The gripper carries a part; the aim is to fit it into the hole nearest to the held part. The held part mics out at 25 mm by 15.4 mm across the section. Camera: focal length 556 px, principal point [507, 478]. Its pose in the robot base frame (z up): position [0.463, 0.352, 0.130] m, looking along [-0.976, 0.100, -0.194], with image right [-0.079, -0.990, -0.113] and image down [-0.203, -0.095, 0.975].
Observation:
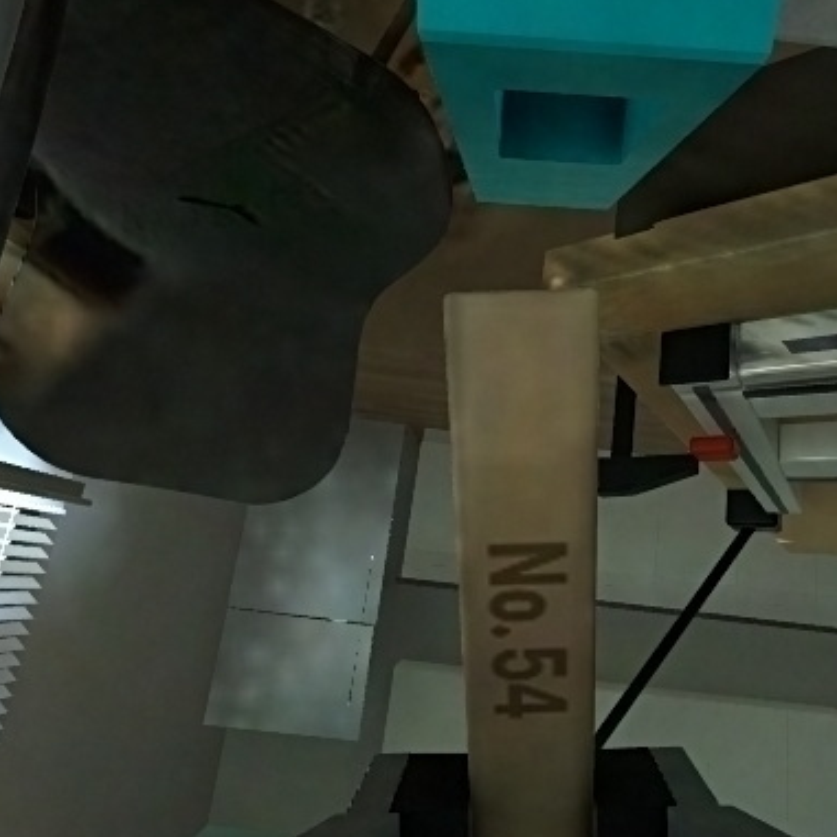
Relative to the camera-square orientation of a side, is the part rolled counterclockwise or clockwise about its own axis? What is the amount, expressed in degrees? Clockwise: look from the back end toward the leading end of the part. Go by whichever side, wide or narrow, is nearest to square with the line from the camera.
clockwise, 1.7 degrees

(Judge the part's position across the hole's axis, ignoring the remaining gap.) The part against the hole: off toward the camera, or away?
toward the camera

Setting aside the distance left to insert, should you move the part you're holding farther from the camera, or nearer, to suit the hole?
Farther

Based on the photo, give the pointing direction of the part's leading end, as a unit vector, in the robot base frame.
[0.45, 0.09, -0.89]

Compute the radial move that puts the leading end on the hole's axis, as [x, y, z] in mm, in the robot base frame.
[-3.9, -4.2, -2.2]

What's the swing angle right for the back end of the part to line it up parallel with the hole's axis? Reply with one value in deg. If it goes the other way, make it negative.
-5.2

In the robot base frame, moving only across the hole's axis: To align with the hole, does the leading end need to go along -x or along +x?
-x

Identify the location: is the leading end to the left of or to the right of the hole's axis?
left

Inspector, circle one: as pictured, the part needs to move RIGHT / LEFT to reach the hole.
Right

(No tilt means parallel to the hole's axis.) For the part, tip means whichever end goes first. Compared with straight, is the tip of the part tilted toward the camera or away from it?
The tip is tilted 2.9° away from the camera.

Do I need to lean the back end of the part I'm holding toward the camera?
No.

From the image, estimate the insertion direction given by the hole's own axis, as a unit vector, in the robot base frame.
[0.49, 0.00, -0.87]

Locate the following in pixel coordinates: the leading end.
[518, 297]

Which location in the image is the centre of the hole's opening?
[568, 134]

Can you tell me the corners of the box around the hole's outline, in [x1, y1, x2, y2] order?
[493, 88, 671, 165]

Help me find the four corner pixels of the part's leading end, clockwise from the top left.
[441, 292], [602, 287], [570, 301], [460, 304]

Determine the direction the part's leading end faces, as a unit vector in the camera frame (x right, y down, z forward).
[-0.03, -0.97, -0.25]

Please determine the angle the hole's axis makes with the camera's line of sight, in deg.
75.9 degrees

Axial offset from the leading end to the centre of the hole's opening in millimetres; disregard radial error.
18.0 mm

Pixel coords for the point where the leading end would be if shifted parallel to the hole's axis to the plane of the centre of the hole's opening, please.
[529, 121]

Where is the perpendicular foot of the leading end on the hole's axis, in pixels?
[555, 300]
